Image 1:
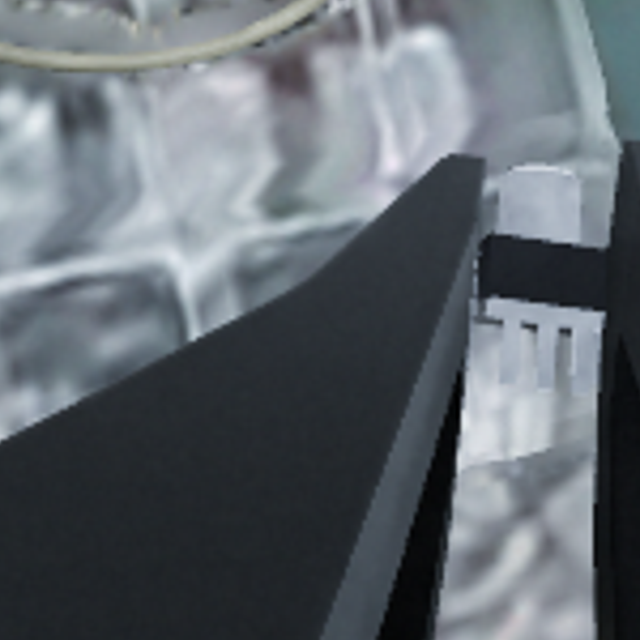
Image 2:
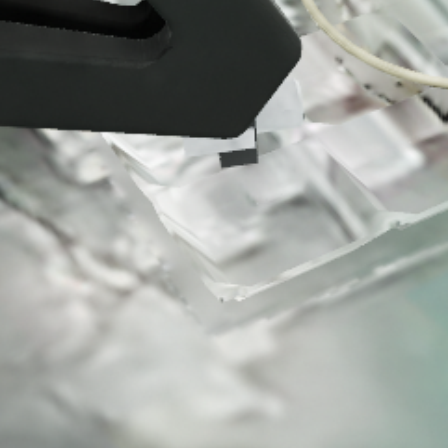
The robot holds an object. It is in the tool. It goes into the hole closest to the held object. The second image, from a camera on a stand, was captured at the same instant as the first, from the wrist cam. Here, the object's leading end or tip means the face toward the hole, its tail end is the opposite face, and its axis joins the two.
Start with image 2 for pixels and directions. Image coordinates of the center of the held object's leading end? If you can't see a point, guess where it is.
(234, 138)
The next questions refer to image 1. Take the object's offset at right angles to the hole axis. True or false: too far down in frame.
True
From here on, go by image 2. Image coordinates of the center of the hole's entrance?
(270, 213)
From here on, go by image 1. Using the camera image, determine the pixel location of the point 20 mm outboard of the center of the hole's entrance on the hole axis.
(626, 228)
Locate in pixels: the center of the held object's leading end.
(516, 298)
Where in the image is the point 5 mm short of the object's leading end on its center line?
(534, 285)
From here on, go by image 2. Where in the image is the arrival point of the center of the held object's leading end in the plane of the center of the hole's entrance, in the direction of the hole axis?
(237, 188)
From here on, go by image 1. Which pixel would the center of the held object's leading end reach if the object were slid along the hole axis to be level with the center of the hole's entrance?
(485, 320)
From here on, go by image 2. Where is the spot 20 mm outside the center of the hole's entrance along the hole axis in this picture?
(267, 100)
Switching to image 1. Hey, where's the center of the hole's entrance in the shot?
(546, 284)
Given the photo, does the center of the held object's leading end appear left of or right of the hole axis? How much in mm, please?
left, 5 mm
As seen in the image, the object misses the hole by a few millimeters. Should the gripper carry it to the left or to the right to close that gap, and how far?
To the right, 5 mm
